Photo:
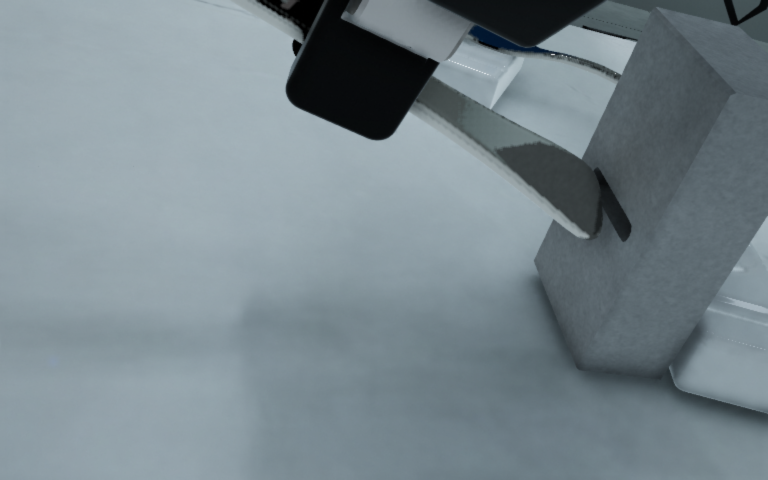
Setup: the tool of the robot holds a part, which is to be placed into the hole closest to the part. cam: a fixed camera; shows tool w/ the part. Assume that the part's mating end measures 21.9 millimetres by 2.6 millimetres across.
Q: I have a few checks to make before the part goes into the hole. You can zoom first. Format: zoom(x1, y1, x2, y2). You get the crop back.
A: zoom(330, 50, 630, 350)
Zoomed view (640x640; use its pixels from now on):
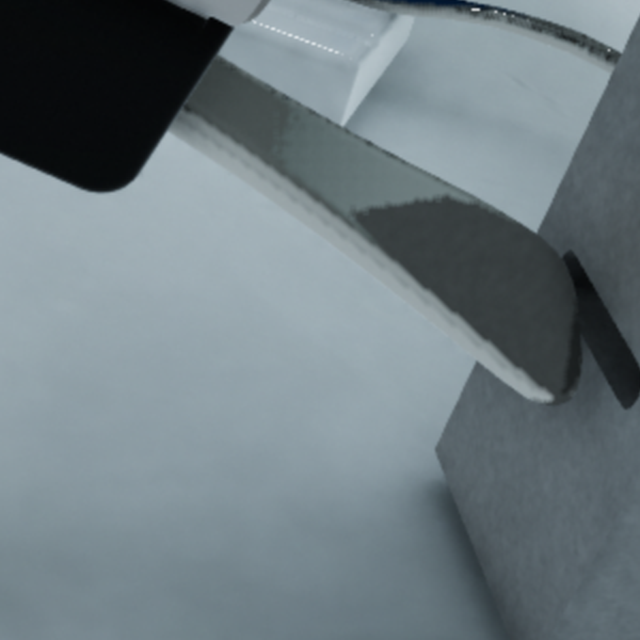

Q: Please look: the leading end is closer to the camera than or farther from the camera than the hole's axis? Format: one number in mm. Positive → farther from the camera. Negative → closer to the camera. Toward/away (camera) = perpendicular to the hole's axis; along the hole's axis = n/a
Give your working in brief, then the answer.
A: Leading end at (575, 342), hole at (596, 326)
Gap along the axis ≈ 2.7 mm
Pushed straight in, it lands at (599, 346)
Its miss has a component of 6.6 px closer to the camera
Scale that way ≈ 5.02 px/mm
Offset = 6.6 / 5.02 = 1.3 mm
Answer: -1.3

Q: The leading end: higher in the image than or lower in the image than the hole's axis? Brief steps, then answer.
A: Leading end at (575, 342), hole at (596, 326)
Gap along the axis ≈ 2.7 mm
Pushed straight in, it lands at (599, 346)
Its miss has a component of 18.9 px down in the image
Scale that way ≈ 10.11 px/mm
Offset = 18.9 / 10.11 = 1.9 mm
Answer: Lower

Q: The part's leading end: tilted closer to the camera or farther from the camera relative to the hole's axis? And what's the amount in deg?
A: 6 degrees farther

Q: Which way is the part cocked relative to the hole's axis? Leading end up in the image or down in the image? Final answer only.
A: Down

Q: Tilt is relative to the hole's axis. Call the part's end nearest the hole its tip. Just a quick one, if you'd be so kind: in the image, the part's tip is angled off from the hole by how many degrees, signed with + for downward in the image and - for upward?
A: +19°

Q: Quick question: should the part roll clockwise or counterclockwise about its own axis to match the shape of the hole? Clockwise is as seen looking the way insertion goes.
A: Counterclockwise
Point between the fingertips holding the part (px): (13, 83)
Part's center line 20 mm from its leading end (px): (420, 246)
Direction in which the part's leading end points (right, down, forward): [0.82, 0.44, 0.35]
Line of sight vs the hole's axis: 61 degrees
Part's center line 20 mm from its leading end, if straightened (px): (388, 310)
